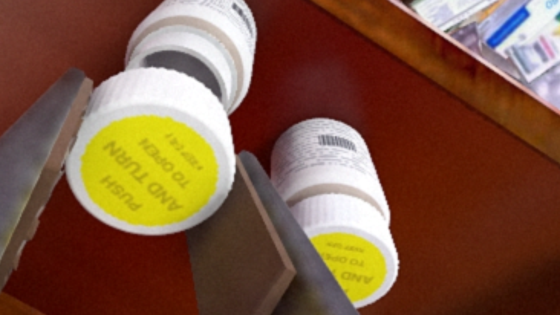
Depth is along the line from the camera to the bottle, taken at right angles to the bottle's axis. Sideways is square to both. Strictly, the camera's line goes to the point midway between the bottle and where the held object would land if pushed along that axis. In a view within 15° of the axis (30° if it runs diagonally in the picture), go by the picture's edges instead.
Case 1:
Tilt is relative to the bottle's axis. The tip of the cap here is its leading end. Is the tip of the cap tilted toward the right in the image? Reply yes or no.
no
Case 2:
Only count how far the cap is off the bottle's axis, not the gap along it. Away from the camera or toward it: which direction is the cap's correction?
Toward the camera.
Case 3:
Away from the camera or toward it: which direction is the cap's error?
Away from the camera.
